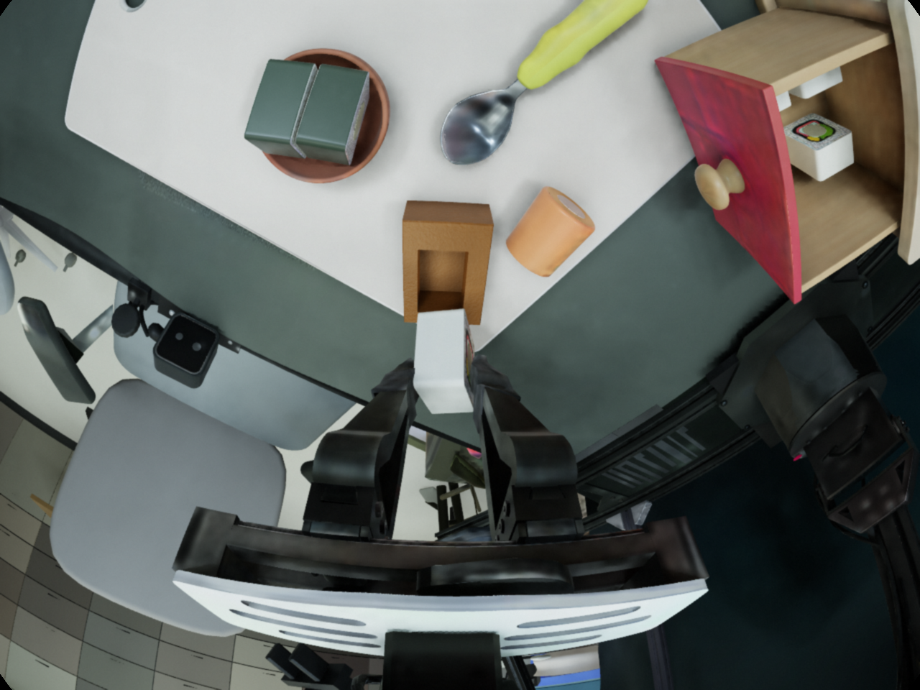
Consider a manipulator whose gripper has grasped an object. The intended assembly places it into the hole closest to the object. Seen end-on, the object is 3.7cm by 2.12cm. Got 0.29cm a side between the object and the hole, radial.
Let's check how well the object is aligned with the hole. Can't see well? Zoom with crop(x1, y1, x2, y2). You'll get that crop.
crop(320, 140, 590, 410)
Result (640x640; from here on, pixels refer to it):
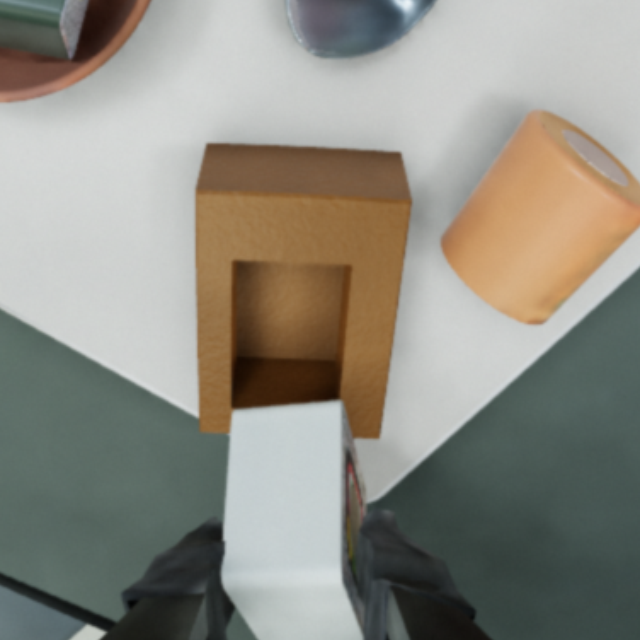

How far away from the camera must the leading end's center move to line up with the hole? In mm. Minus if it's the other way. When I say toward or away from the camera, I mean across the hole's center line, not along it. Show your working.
Leading end at (304, 448), hole at (288, 340)
Gap along the axis ≈ 37.9 mm
Pushed straight in, it lands at (304, 343)
Its miss has a component of 2.3 px away from the camera
Scale that way ≈ 3.47 px/mm
Offset = 2.3 / 3.47 = 0.7 mm
Answer: -0.7

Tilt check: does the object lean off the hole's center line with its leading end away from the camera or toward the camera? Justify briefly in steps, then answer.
If it were straight, the object would be seen about 41° from end-on
It's seen about 58° from end-on
Its rear end leans 58 - 41 = 17° away from the camera, so its leading end points toward the camera
Answer: toward

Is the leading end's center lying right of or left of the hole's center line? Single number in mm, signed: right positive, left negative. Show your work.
Leading end at (304, 448), hole at (288, 340)
Gap along the axis ≈ 37.9 mm
Pushed straight in, it lands at (304, 343)
Its miss has a component of 16.0 px right
Scale that way ≈ 4.23 px/mm
Offset = 16.0 / 4.23 = 3.8 mm
Answer: 3.8

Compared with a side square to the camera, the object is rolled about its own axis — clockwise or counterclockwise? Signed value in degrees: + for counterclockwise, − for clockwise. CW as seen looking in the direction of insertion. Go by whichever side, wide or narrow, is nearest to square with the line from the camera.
11

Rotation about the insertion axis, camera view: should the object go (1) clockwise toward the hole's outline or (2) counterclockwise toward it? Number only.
1

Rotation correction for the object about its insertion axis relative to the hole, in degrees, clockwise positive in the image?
+13
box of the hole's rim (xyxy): [230, 260, 352, 412]
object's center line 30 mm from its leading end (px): (300, 583)
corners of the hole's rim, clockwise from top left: (231, 260), (352, 265), (338, 412), (230, 408)
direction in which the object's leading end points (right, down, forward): [0.01, -0.87, 0.49]
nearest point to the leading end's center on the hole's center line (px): (285, 446)
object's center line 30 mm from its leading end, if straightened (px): (304, 558)
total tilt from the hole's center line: 17°
